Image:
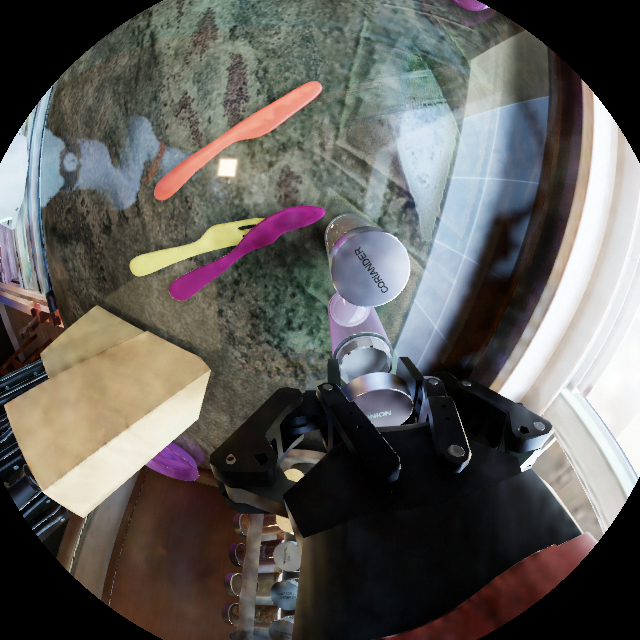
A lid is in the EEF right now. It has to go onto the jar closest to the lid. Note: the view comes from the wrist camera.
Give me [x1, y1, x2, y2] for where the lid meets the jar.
[310, 300, 440, 430]
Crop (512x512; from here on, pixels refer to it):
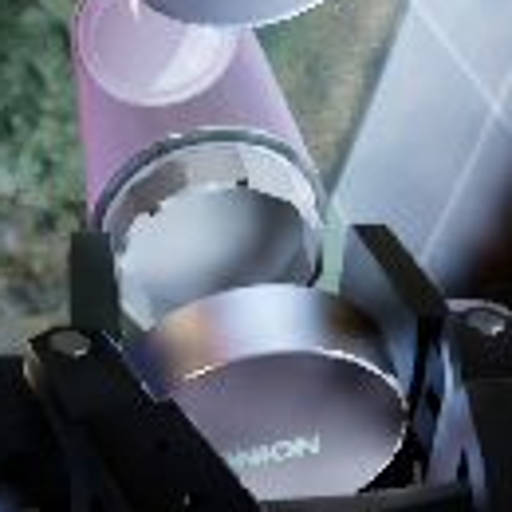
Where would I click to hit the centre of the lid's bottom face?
(249, 387)
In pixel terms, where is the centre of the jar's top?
(219, 268)
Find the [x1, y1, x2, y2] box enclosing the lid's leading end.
[108, 283, 387, 470]
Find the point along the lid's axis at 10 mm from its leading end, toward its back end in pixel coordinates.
(260, 438)
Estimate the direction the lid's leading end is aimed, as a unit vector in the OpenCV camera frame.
[0.00, -0.51, 0.86]
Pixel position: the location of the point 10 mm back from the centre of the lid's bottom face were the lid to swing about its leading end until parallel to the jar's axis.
(261, 437)
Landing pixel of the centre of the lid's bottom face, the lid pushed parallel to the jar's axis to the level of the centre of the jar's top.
(222, 276)
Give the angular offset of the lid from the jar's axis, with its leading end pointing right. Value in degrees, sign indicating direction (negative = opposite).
+1
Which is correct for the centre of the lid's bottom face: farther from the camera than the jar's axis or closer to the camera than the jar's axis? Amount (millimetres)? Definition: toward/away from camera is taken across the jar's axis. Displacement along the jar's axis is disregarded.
Farther, 2.1 mm
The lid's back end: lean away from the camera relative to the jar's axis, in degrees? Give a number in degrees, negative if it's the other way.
0
